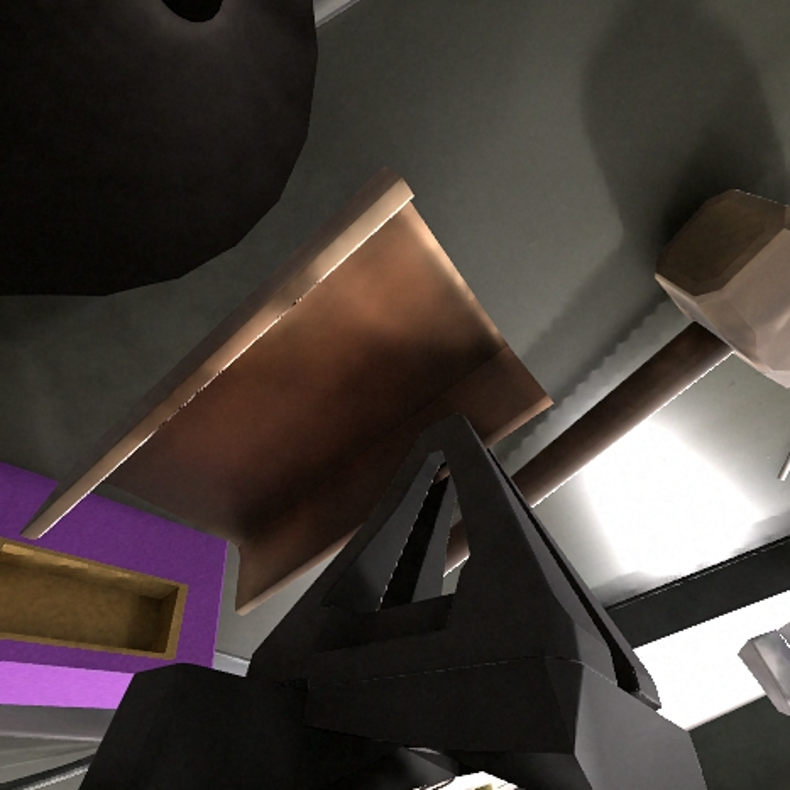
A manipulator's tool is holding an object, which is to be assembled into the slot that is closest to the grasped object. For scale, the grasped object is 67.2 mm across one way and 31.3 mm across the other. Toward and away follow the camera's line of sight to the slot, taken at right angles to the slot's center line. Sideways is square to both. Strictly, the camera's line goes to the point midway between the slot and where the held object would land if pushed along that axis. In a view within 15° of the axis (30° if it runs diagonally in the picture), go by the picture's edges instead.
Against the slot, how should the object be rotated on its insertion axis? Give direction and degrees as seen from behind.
Anticlockwise 6°
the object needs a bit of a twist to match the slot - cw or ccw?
ccw
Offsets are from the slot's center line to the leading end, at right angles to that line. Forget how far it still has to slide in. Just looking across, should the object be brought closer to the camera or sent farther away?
farther away
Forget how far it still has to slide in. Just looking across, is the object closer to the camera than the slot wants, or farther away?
closer
